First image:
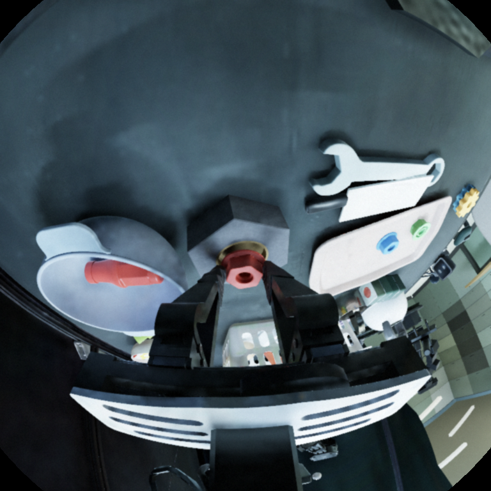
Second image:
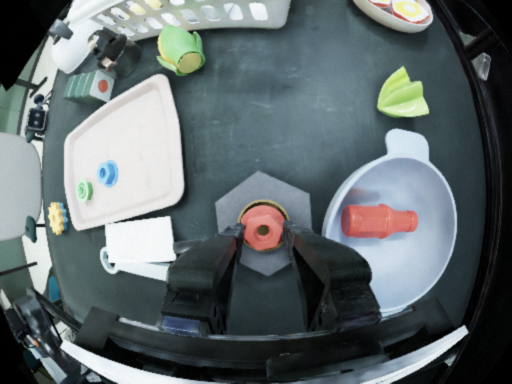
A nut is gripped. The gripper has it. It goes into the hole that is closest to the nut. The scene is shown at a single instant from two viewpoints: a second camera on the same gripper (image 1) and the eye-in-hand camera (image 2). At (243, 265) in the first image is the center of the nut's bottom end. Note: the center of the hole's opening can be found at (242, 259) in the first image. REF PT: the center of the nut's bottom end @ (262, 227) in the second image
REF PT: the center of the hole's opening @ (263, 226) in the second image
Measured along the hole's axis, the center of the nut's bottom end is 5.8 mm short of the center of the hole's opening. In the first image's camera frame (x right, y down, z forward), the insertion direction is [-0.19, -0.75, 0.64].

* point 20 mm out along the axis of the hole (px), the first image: (247, 280)
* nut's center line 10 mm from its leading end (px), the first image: (244, 275)
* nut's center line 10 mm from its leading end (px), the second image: (263, 232)
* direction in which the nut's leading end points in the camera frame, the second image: [0.01, -0.16, 0.99]
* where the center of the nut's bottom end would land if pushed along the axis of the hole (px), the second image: (263, 225)
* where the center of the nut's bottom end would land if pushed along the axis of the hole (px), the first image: (242, 259)
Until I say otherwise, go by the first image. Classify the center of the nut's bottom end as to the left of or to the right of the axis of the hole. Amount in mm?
left, 0.2 mm
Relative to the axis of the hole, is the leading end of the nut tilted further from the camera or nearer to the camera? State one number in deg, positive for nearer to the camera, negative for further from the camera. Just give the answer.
-8.6
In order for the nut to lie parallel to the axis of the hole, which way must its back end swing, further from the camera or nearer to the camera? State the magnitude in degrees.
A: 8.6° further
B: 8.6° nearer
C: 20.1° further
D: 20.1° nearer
A
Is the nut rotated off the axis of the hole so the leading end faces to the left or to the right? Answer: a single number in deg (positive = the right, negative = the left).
6.9
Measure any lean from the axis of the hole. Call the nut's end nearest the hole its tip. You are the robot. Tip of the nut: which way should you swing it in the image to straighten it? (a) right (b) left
b
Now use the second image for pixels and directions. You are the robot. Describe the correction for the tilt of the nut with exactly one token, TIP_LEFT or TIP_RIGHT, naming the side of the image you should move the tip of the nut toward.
TIP_RIGHT
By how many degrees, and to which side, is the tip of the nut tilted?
7.8° to the left
